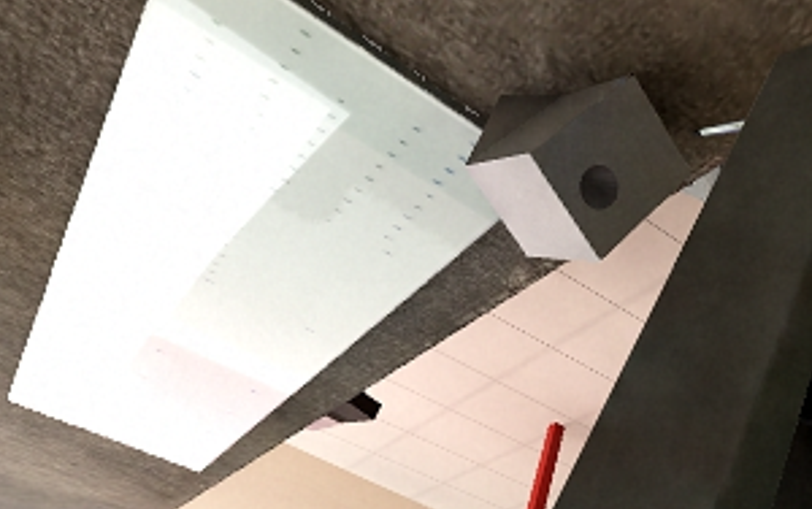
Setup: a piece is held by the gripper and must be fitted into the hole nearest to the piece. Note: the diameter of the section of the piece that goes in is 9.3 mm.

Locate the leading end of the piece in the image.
x=694, y=133
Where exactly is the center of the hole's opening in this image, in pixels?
x=599, y=187
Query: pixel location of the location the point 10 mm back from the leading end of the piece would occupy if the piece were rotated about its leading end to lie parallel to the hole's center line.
x=725, y=128
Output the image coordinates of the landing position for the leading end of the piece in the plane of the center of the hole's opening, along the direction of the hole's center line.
x=579, y=154
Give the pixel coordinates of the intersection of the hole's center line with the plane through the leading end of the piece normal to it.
x=717, y=176
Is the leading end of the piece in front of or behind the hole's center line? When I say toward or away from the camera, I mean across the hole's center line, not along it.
in front
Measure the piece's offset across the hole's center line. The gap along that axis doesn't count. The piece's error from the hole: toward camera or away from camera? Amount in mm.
Toward camera, 5.1 mm.
